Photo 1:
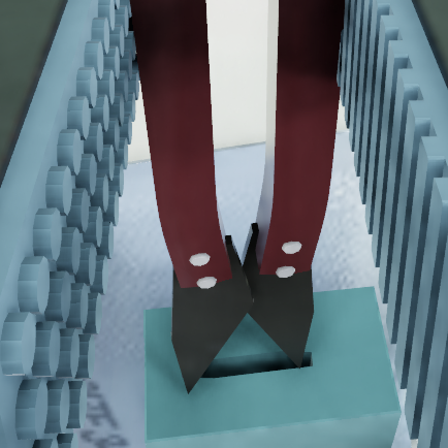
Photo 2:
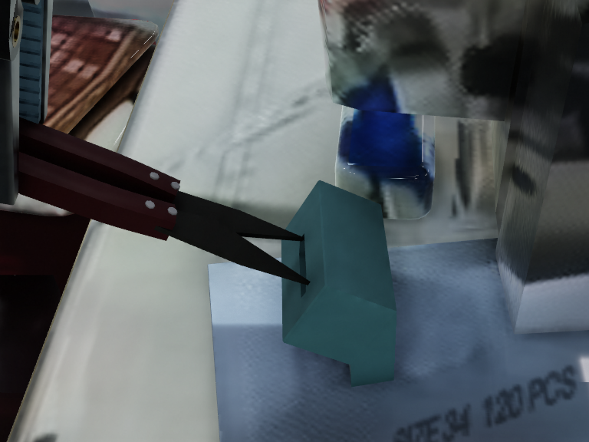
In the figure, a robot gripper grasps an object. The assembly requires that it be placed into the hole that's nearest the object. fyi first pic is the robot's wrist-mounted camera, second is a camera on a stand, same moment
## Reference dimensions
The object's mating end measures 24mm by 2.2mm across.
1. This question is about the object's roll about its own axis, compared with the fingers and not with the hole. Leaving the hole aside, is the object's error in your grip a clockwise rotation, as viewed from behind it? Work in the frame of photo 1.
No
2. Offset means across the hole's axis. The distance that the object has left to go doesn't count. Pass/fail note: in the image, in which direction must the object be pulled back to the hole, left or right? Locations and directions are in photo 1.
Right
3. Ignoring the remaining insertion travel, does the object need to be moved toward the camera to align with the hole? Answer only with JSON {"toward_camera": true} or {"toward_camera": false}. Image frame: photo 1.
{"toward_camera": false}
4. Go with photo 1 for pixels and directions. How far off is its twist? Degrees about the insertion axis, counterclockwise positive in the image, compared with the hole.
+7
